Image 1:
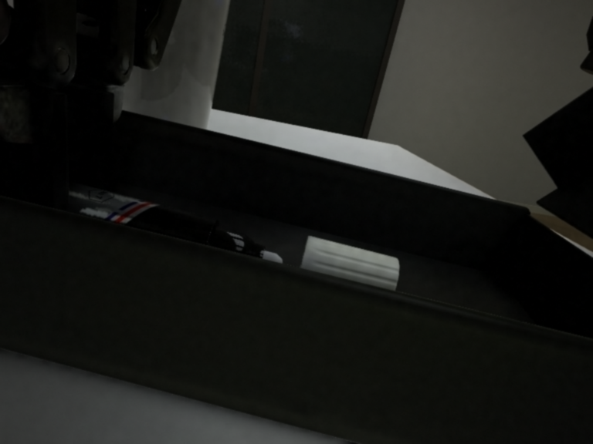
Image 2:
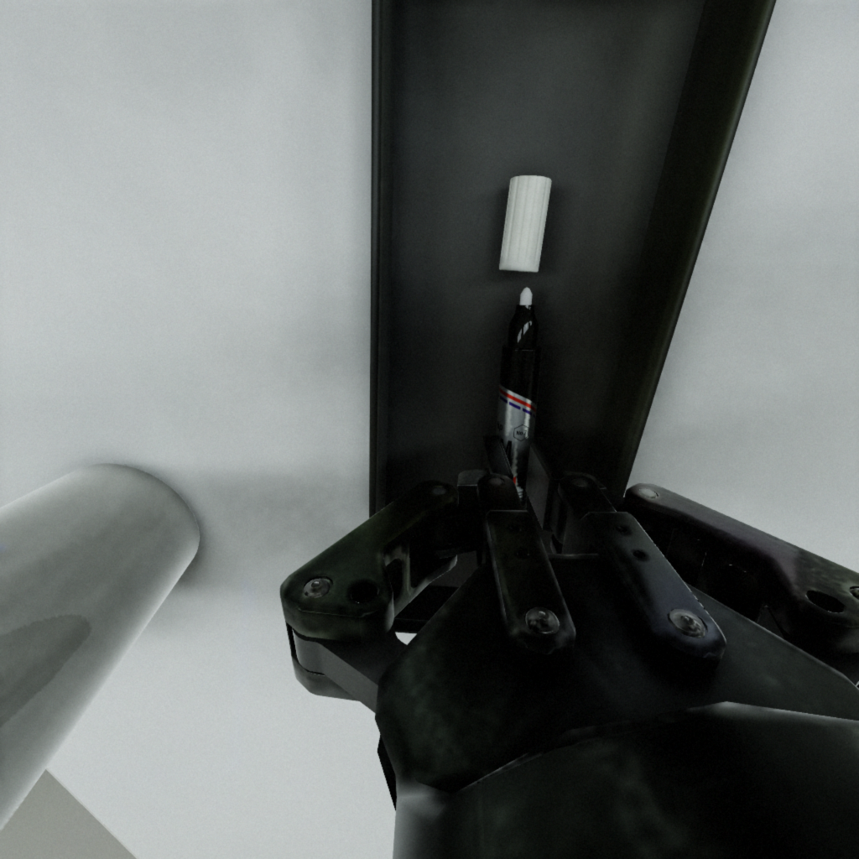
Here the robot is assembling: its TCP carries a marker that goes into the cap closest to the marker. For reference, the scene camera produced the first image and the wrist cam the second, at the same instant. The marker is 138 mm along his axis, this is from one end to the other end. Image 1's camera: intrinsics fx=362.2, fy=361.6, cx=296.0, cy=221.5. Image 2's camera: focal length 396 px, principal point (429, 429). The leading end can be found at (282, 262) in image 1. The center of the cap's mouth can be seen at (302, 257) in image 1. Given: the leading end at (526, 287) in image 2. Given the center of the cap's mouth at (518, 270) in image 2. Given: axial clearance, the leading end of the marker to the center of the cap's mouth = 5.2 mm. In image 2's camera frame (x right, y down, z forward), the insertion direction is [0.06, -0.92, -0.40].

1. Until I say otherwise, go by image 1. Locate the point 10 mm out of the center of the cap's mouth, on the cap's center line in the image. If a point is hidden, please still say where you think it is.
(270, 249)

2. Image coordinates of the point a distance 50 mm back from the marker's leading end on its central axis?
(114, 220)

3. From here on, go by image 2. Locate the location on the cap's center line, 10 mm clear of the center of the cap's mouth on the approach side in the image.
(514, 300)

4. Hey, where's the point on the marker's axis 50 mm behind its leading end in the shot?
(516, 418)

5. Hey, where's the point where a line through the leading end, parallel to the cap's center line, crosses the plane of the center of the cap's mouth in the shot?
(529, 271)

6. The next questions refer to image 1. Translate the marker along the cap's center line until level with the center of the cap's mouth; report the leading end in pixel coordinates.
(300, 266)

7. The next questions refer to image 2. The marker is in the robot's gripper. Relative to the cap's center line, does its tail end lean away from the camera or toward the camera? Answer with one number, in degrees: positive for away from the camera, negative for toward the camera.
-1

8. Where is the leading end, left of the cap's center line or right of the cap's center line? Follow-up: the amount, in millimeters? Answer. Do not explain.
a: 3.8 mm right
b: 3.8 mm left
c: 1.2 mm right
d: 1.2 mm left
a

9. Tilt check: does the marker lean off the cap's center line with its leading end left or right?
Left

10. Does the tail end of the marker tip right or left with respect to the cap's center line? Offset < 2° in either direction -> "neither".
Right

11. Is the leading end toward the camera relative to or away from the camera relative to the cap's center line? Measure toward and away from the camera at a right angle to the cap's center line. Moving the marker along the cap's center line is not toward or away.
Away

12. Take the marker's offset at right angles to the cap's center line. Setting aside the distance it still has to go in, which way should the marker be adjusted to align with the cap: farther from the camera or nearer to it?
Nearer

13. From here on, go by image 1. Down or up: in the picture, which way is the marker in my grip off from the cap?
down

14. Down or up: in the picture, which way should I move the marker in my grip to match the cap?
up
